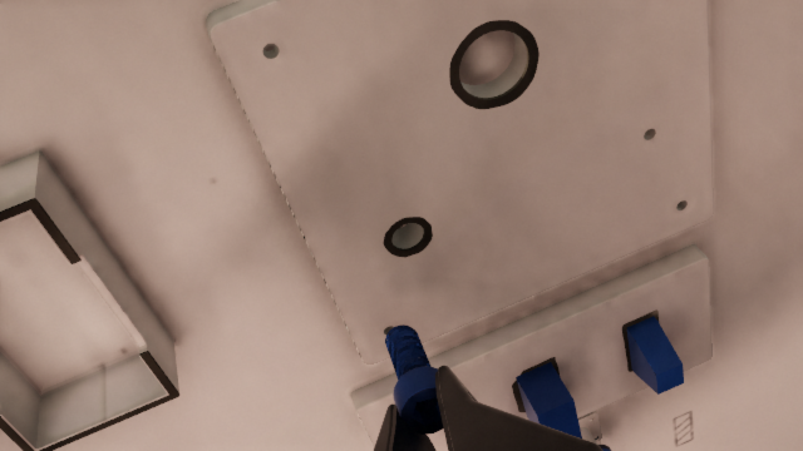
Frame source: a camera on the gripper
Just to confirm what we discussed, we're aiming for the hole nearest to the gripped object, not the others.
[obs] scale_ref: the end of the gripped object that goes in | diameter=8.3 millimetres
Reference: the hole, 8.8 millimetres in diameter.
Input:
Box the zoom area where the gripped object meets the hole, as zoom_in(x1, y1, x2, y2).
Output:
zoom_in(230, 131, 550, 451)
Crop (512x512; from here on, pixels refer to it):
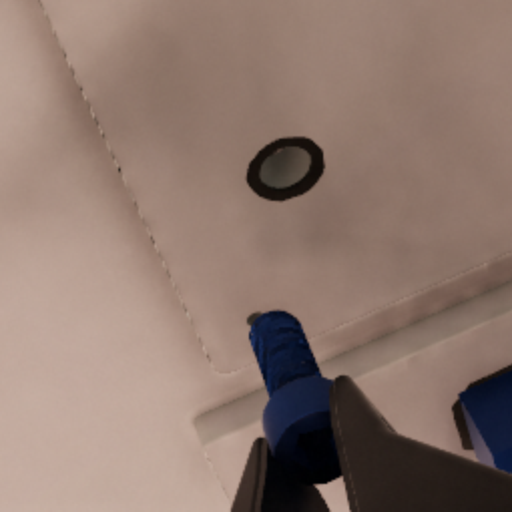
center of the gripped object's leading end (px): (275, 332)
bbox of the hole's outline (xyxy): [259, 146, 312, 191]
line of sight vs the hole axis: 41°
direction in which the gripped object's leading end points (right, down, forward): [-0.22, -0.44, 0.87]
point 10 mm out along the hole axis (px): (305, 206)
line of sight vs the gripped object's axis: 37°
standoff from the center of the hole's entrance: 19 mm
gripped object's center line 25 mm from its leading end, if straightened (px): (327, 452)
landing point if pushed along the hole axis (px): (241, 254)

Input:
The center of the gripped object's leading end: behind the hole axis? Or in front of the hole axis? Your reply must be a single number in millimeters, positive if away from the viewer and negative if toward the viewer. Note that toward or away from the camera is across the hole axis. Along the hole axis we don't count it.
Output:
13

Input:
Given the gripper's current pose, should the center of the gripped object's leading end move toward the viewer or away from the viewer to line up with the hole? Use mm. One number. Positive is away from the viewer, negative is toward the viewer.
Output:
-13

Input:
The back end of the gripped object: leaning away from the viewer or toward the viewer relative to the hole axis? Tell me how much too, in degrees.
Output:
toward, 10°

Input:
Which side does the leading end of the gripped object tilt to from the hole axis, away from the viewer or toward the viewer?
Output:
away

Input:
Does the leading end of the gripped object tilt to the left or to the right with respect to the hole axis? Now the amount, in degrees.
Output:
right, 1°
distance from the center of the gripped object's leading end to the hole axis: 18 mm
